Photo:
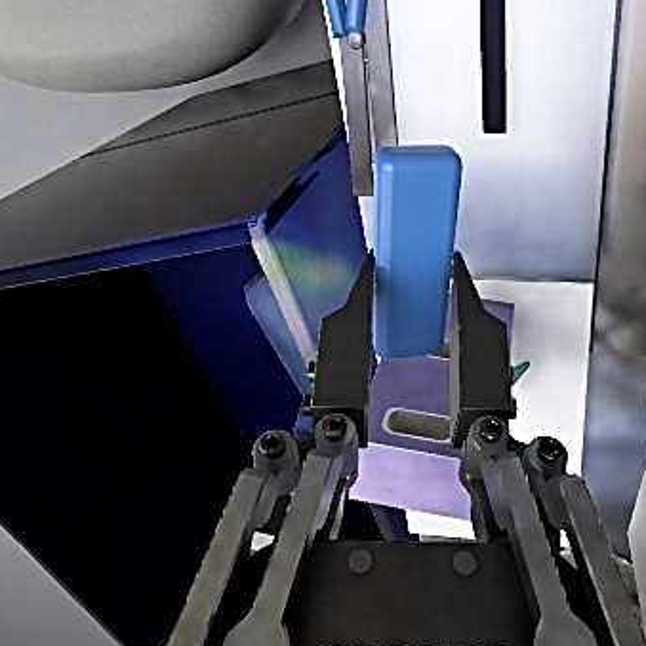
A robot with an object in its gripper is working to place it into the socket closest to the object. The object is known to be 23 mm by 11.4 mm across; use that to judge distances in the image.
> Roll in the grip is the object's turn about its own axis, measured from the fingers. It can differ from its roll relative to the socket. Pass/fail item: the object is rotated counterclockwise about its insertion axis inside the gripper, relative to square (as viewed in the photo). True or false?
True
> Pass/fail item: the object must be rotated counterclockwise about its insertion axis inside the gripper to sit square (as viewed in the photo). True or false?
False
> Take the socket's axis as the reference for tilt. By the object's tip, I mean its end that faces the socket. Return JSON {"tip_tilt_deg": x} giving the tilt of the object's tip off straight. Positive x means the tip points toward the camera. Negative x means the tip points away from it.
{"tip_tilt_deg": -2}
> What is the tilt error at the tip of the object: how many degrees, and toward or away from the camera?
2° away from the camera
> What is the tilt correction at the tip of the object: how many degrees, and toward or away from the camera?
2° toward the camera
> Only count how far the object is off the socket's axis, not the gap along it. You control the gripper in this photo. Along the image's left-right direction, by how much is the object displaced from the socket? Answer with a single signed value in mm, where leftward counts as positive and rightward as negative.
+6.7 mm
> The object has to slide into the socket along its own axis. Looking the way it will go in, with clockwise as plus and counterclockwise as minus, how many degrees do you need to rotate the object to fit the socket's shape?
+24°
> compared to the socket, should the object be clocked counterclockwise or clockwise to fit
clockwise
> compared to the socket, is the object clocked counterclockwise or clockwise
counterclockwise
